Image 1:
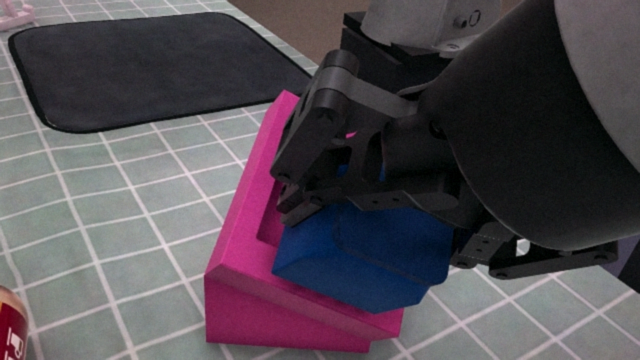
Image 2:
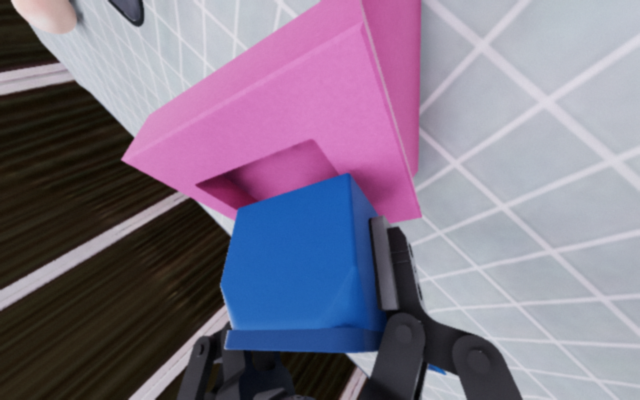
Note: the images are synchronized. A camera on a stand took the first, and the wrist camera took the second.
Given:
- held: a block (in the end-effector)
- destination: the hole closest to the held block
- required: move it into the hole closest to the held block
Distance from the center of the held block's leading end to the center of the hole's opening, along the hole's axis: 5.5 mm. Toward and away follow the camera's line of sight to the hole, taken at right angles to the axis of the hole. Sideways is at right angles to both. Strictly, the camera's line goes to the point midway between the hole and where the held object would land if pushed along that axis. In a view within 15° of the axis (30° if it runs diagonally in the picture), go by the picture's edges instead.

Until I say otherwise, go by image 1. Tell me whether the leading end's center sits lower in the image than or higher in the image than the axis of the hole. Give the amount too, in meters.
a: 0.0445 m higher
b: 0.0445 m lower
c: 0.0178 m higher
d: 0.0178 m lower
d
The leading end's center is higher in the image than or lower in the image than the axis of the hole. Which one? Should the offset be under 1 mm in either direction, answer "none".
lower
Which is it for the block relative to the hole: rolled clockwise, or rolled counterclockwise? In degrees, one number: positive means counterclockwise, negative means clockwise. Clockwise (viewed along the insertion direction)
1
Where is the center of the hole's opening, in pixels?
[326, 208]
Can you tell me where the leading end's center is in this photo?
[338, 239]
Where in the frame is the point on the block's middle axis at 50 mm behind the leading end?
[390, 213]
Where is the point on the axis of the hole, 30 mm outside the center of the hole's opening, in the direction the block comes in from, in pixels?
[353, 190]
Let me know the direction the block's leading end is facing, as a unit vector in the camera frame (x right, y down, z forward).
[-0.45, 0.33, 0.83]
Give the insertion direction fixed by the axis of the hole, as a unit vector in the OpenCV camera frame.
[-0.44, 0.33, 0.84]
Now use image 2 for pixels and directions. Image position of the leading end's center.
[318, 219]
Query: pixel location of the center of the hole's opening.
[289, 200]
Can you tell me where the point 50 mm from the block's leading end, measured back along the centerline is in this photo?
[317, 321]
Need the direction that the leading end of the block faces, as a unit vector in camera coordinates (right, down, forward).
[0.01, -0.85, 0.53]
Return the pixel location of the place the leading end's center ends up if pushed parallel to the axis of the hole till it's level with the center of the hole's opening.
[319, 211]
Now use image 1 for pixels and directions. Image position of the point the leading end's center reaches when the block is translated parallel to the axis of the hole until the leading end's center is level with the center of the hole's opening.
[333, 242]
